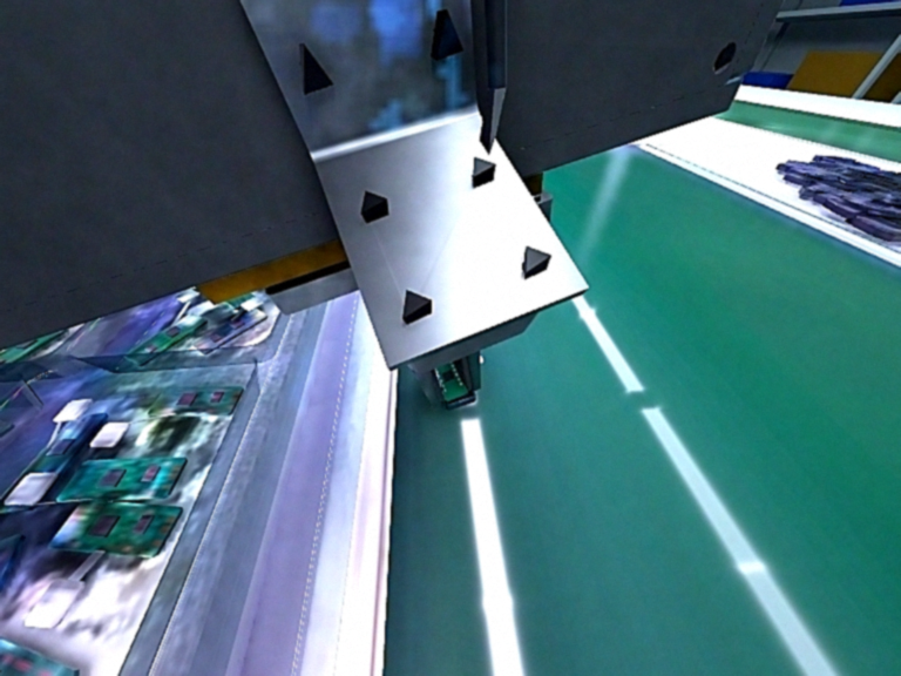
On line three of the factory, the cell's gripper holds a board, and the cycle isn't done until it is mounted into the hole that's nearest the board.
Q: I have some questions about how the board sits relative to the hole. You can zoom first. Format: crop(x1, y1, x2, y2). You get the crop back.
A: crop(390, 340, 510, 460)
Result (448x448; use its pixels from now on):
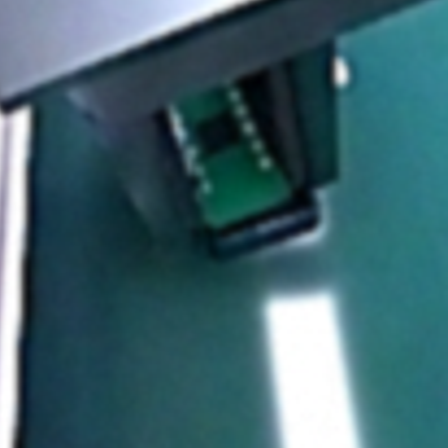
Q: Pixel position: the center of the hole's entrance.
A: (223, 129)
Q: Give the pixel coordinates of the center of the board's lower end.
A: (211, 120)
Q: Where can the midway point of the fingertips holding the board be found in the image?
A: (215, 133)
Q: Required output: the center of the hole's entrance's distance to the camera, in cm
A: 14.6 cm
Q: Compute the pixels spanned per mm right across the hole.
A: 7.4
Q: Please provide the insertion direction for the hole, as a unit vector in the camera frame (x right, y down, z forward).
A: [-0.02, 0.70, 0.71]
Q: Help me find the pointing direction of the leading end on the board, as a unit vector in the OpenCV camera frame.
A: [0.13, 0.60, 0.79]
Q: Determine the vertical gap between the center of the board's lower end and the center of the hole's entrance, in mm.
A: 5.8 mm
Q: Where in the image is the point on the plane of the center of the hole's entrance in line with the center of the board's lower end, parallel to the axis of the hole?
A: (210, 148)
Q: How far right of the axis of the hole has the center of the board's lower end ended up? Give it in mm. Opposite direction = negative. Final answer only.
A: -1.6
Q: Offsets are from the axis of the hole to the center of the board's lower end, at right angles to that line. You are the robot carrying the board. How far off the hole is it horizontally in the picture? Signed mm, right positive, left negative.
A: -1.6 mm
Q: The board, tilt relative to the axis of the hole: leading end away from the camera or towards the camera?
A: Away
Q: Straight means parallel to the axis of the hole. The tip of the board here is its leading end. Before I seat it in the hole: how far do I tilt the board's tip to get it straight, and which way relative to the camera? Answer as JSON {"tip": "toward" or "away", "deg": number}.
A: {"tip": "toward", "deg": 8}
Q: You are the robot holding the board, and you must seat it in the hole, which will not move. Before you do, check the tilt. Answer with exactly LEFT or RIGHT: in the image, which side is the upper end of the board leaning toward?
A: LEFT
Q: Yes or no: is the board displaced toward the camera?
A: Yes
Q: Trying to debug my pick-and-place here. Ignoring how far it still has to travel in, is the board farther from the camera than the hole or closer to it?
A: Closer
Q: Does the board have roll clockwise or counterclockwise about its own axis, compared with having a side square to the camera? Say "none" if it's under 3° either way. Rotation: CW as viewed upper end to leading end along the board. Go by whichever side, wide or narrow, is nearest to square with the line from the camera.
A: Counterclockwise
